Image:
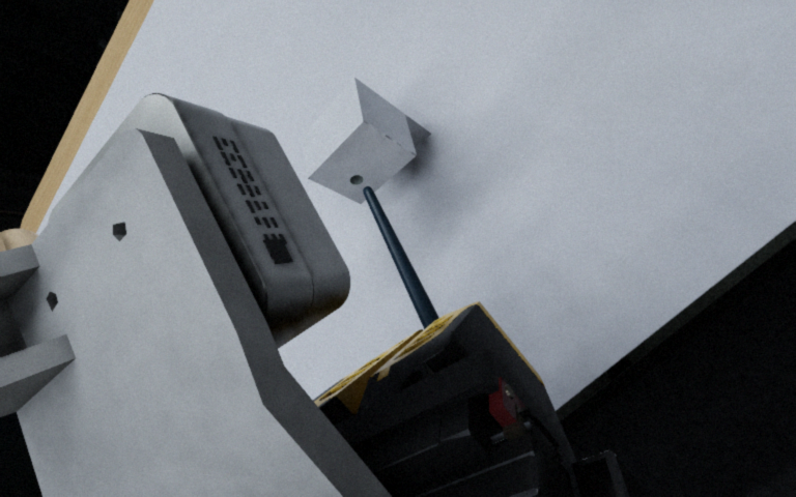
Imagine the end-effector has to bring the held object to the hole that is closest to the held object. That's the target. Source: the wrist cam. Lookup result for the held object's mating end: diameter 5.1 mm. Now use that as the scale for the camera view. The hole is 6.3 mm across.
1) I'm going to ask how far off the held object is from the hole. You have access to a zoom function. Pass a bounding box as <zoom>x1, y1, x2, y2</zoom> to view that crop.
<zoom>330, 130, 440, 240</zoom>
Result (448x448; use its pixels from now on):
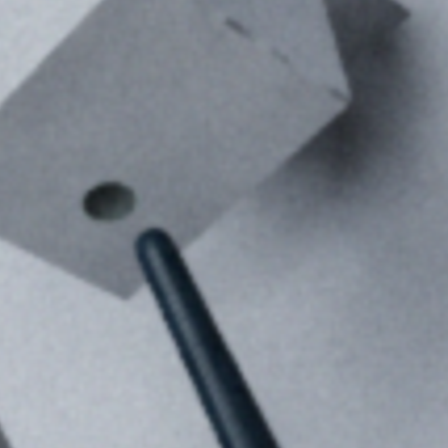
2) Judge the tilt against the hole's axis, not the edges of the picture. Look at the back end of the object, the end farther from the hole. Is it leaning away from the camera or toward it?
Away
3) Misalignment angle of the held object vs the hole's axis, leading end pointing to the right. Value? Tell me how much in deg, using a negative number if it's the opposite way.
-14
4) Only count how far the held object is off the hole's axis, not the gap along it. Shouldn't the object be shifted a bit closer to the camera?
No
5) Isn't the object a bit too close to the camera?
Yes
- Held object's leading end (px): (147, 233)
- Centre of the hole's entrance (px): (109, 202)
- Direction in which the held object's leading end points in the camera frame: [-0.41, -0.84, 0.36]
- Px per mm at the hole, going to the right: 8.6
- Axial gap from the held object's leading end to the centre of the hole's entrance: 9.2 mm
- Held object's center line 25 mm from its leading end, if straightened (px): (179, 410)
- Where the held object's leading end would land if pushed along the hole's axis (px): (137, 174)
